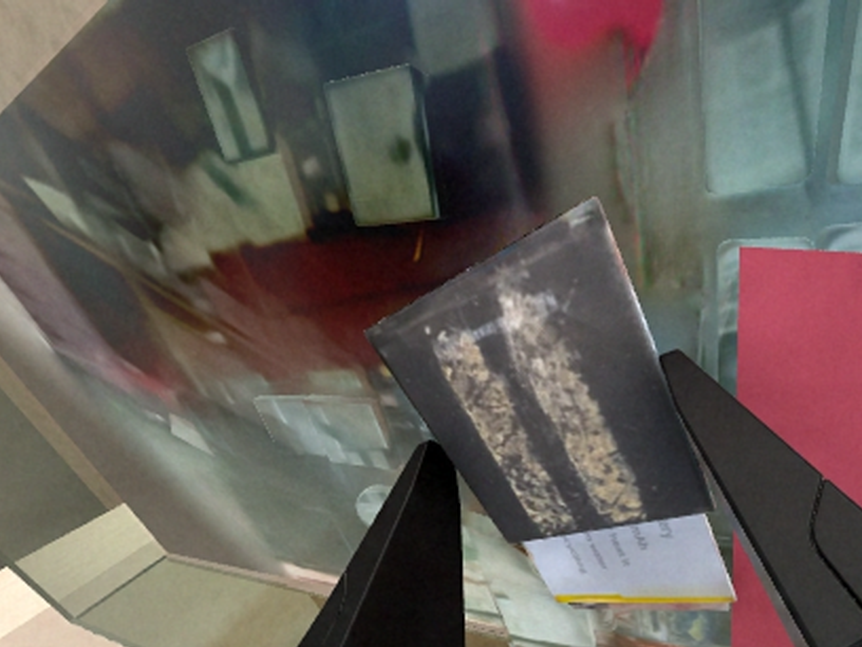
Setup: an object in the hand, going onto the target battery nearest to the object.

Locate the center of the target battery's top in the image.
[589, 510]
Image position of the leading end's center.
[542, 413]
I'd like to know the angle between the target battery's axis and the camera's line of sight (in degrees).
44.2°
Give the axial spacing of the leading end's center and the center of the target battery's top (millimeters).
7 mm
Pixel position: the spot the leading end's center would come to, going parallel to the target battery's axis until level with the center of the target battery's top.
[548, 401]
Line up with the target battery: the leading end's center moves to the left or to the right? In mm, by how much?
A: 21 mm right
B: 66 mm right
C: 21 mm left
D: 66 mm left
A
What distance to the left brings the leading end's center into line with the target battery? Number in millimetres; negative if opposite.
-21
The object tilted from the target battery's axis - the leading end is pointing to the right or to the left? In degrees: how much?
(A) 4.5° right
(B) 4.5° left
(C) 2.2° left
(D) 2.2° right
B
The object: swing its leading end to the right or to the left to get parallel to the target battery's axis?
right
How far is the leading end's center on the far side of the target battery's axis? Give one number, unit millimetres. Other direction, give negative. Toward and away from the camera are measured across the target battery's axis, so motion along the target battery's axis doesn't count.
-31
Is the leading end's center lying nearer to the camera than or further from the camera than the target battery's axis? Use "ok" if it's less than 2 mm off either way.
nearer
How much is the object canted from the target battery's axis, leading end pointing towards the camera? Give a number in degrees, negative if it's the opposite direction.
0.5
